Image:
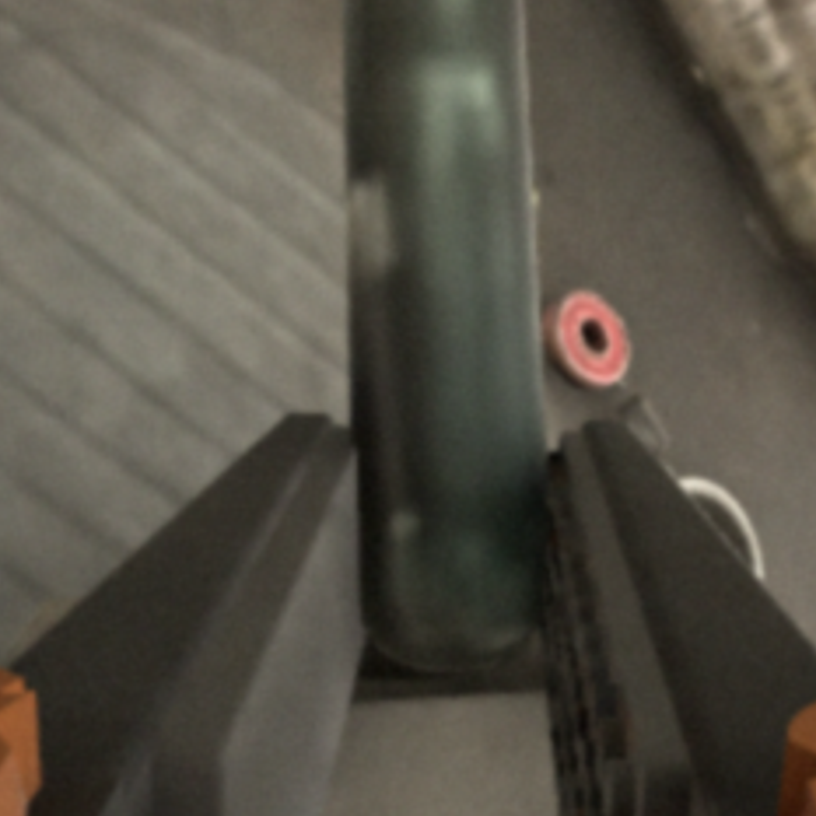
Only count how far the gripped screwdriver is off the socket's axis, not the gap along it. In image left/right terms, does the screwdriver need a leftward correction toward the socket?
Yes

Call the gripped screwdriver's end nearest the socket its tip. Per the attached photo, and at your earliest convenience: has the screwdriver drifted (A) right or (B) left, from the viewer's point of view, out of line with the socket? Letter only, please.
A

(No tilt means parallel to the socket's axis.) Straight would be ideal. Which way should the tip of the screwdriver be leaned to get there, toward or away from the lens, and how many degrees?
Toward the lens, 3°

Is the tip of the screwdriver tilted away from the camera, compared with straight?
Yes

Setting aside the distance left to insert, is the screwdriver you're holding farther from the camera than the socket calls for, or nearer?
Nearer
